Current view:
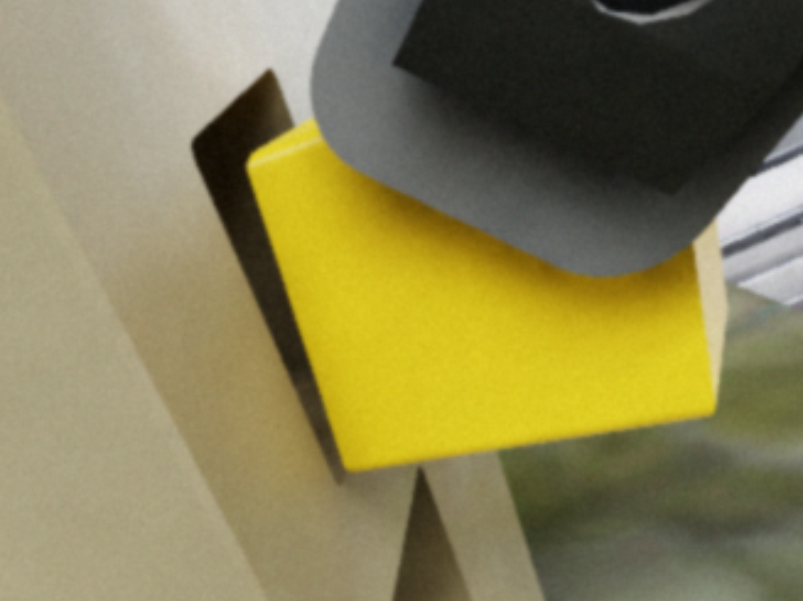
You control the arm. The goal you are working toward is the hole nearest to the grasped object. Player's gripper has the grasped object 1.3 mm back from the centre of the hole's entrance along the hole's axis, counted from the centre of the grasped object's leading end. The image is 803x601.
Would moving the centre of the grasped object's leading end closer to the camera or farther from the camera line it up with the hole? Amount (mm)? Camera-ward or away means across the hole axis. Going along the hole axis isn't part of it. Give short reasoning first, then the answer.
Leading end at (326, 291), hole at (305, 274)
Gap along the axis ≈ 1.3 mm
Pushed straight in, it lands at (311, 295)
Its miss has a component of 0.3 px farther from the camera
Scale that way ≈ 4.31 px/mm
Offset = 0.3 / 4.31 = 0.1 mm
So: 0.1 mm closer
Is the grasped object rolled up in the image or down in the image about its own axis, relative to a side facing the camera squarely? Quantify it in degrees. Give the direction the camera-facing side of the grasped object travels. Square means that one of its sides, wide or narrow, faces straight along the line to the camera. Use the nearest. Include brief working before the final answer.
Across its leading end, its midline runs from (278, 134) to (369, 427)
Square to the camera, that would run from (291, 133) to (360, 440)
So it's rolled about 14° down in the image
So: 14 degrees down
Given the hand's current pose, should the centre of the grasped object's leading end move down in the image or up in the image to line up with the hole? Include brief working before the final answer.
Leading end at (326, 291), hole at (305, 274)
Gap along the axis ≈ 1.3 mm
Pushed straight in, it lands at (311, 295)
Its miss has a component of 22.1 px down in the image
Scale that way ≈ 12.6 px/mm
Offset = 22.1 / 12.6 = 1.8 mm
So: up
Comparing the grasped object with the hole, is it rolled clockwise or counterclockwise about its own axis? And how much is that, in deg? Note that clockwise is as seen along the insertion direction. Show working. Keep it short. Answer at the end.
Across its leading end, its midline runs from (278, 134) to (369, 427)
Matched to the hole, that would run from (272, 139) to (372, 417)
So it's rolled about 8° clockwise
So: 8 degrees clockwise
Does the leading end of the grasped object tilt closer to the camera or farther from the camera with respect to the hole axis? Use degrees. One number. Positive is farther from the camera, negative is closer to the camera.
-1
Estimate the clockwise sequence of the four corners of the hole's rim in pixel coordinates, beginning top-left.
(187, 143), (272, 65), (381, 358), (340, 493)
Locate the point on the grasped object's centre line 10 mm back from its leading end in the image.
(456, 257)
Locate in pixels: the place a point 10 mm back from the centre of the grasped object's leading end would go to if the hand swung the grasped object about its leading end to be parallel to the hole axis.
(455, 254)
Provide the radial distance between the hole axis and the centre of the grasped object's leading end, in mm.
1.8
